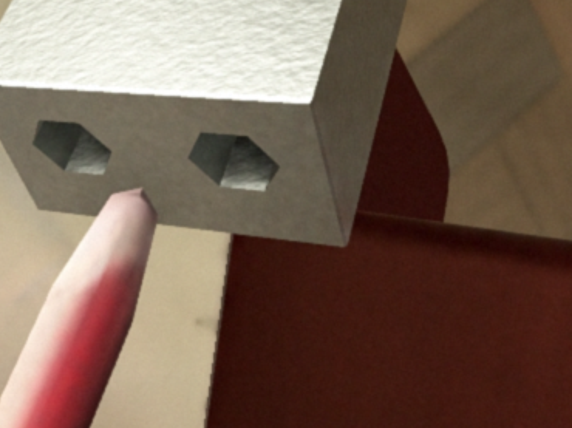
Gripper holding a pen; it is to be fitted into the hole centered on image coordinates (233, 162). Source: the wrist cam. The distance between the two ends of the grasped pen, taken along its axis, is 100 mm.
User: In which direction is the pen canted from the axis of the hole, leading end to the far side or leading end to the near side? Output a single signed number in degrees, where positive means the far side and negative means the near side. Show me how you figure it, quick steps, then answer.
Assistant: If it were straight, the pen would be seen about 58° from end-on
It's seen about 61° from end-on
Its tail end leans 61 - 58 = 3° to the far side, so its leading end points to the near side
Final answer: -3
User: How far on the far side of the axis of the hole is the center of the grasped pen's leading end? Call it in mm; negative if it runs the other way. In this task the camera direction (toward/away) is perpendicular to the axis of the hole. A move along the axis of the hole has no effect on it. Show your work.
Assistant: Leading end at (142, 187), hole at (233, 162)
Gap along the axis ≈ 10.5 mm
Pushed straight in, it lands at (172, 112)
Its miss has a component of 25.5 px to the near side
Scale that way ≈ 5.25 px/mm
Offset = 25.5 / 5.25 = 4.9 mm
Final answer: -4.9
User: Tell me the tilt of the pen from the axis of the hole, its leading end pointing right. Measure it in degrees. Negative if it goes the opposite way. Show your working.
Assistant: Leading end at (142, 187)
20 mm back along its center line: (68, 359)
If it were straight, that would be at (74, 356)
The difference has a component of 5.5 px left
At about 10.71 px/mm, that's 5.5 / 10.71 = 0.5 mm
Its tail end leans asin(0.5 / 20) = 1° that way, so its leading end points right
Final answer: 1
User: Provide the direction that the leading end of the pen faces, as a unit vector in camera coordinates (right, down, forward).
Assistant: [0.38, -0.75, 0.54]
